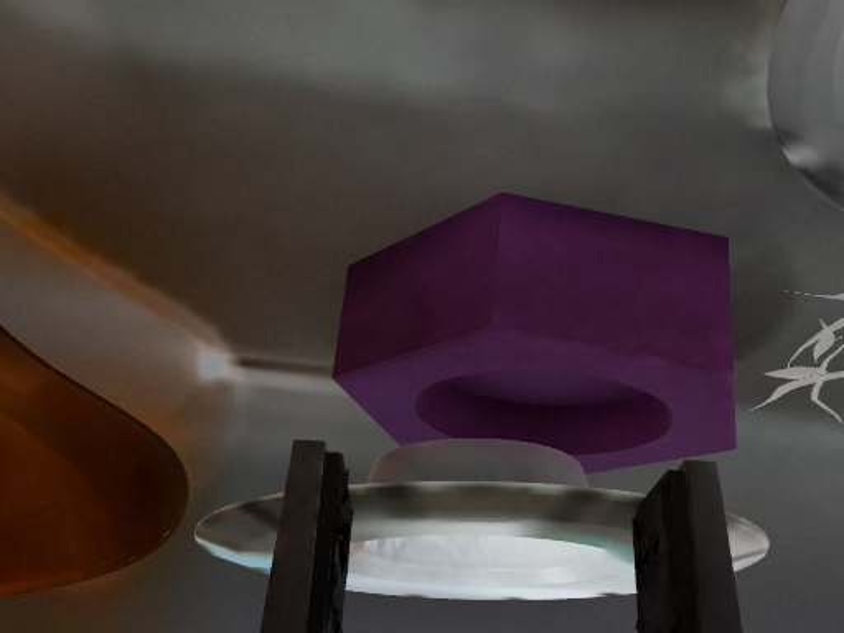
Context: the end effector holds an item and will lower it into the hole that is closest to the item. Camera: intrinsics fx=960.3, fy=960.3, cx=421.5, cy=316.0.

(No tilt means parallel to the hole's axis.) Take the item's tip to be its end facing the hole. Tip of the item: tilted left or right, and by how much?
Left by 4°

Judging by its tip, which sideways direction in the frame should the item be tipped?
Right

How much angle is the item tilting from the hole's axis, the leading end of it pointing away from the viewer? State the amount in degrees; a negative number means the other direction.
-1

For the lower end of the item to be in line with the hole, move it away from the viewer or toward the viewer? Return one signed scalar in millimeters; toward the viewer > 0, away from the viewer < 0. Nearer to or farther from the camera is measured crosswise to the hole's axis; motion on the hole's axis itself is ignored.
1.2
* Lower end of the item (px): (476, 465)
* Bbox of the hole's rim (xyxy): [414, 369, 673, 455]
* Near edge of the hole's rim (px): (548, 369)
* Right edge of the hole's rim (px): (671, 426)
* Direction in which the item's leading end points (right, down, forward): [0.03, -0.91, 0.41]
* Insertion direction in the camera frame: [0.10, -0.90, 0.41]
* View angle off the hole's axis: 71 degrees
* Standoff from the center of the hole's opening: 10.6 mm
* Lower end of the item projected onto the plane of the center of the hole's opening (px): (480, 414)
